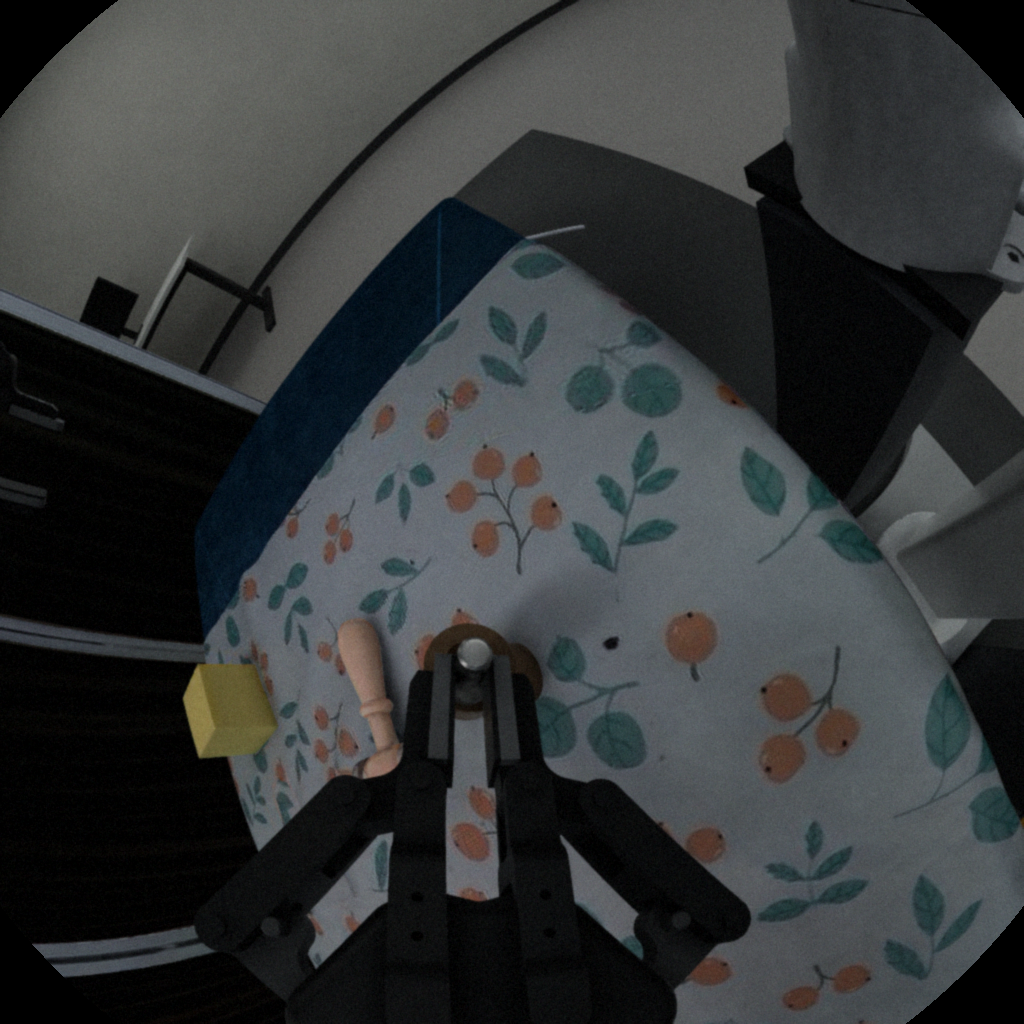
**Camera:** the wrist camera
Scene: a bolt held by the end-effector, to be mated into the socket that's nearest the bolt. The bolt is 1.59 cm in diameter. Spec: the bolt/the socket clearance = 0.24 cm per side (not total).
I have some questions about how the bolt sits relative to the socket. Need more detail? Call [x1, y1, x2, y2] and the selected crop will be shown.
[380, 600, 520, 740]
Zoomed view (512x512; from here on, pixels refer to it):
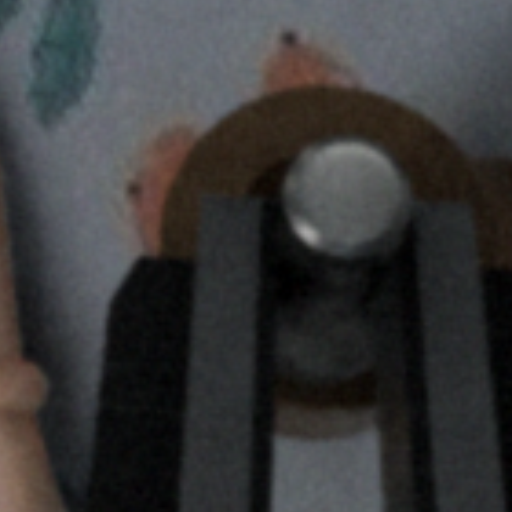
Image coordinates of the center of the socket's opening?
(330, 242)
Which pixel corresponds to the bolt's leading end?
(317, 309)
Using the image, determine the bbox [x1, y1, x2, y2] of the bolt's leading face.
[238, 235, 395, 385]
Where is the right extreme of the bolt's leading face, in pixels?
(395, 313)
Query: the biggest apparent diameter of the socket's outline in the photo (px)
199 px
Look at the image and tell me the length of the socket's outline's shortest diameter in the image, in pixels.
189 px
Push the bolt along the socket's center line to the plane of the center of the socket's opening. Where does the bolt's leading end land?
(316, 312)
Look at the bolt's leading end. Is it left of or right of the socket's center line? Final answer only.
Left
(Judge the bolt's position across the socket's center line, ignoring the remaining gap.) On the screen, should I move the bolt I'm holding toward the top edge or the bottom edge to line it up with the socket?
top
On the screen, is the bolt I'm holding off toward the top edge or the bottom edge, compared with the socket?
bottom
